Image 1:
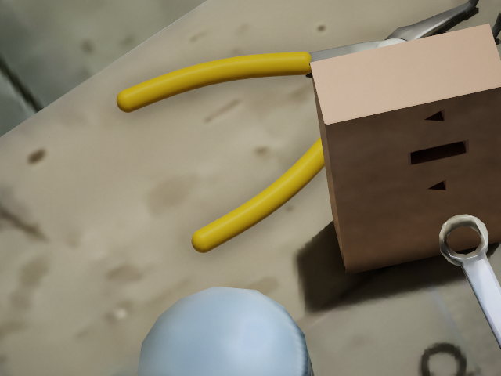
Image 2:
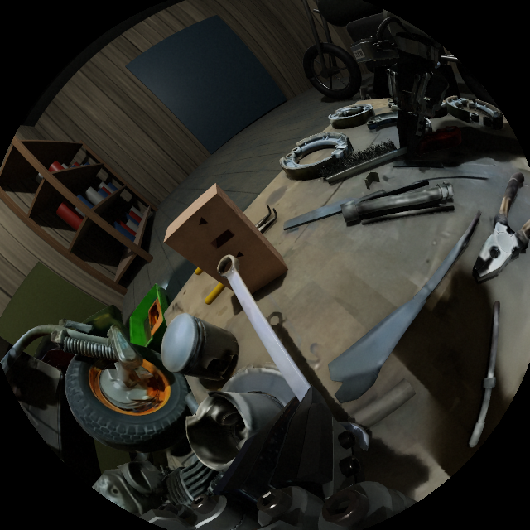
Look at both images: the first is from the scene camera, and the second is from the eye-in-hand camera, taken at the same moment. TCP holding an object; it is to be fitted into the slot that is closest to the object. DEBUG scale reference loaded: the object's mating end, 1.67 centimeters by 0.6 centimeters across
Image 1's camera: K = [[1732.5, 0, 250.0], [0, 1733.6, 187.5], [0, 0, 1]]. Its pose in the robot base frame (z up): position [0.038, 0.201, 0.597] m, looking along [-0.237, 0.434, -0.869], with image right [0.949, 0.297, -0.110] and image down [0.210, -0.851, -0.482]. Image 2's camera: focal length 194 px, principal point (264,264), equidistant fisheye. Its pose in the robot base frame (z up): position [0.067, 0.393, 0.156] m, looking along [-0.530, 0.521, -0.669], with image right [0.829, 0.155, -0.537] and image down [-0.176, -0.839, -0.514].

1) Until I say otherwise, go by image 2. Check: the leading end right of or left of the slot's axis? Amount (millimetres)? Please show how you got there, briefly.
Leading end at (224,259), slot at (222,239)
Gap along the axis ≈ 26.1 mm
Pushed straight in, it lands at (221,240)
Its miss has a component of 0.9 px left
Scale that way ≈ 1.18 px/mm
Offset = 0.9 / 1.18 = 0.8 mm
Final answer: 0.8 mm left
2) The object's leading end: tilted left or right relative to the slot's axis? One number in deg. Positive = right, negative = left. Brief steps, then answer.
Leading end at (224,259)
50 mm back along its center line: (253,311)
If it were straight, that would be at (234,316)
The difference has a component of 19.7 px right
At about 1.75 px/mm, that's 19.7 / 1.75 = 11.3 mm
Its rear end leans asin(11.3 / 50) = 13° that way, so its leading end points left
Final answer: -13
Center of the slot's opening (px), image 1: (438,152)
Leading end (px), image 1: (453,218)
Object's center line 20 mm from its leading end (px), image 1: (478,271)
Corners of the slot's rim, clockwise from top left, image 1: (410,152), (466,140), (466,153), (411,165)
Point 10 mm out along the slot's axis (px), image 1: (445,177)
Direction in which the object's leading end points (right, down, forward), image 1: [-0.37, -0.85, 0.37]
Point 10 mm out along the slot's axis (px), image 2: (223,246)
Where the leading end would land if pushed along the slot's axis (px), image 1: (435,153)
